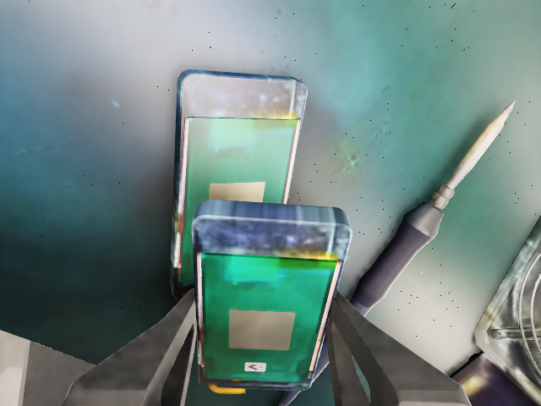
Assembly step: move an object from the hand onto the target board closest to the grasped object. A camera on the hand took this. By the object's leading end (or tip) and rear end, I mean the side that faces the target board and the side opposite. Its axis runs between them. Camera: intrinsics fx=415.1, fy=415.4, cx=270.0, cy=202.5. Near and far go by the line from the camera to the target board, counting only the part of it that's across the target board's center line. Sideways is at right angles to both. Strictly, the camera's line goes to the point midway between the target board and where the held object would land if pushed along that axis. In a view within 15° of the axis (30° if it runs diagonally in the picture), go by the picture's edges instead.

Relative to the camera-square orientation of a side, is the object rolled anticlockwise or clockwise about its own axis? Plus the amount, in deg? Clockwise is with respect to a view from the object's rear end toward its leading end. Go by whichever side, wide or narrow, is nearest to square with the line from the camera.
Clockwise, 3°

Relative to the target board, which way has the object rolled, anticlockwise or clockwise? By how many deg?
Anticlockwise, 5°

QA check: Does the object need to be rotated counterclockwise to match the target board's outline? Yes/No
No

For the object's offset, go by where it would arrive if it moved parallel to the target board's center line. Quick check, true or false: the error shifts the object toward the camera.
False

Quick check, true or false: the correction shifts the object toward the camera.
True

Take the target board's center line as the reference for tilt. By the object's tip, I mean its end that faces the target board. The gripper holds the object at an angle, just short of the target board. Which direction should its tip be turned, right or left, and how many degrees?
Left, 24 degrees

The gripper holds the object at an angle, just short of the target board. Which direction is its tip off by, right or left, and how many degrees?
Right, 24 degrees

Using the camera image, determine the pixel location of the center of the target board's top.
(237, 206)

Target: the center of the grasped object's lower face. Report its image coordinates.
(262, 298)

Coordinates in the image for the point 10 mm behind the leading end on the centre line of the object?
(262, 317)

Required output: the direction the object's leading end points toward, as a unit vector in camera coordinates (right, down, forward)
[0.00, -0.62, 0.79]

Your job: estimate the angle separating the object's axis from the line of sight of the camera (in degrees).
51°

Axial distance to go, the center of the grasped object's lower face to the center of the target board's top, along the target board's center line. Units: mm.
31.8 mm

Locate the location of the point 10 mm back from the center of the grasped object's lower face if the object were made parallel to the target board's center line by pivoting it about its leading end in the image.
(271, 313)

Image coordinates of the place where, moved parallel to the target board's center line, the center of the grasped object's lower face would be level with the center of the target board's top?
(240, 257)
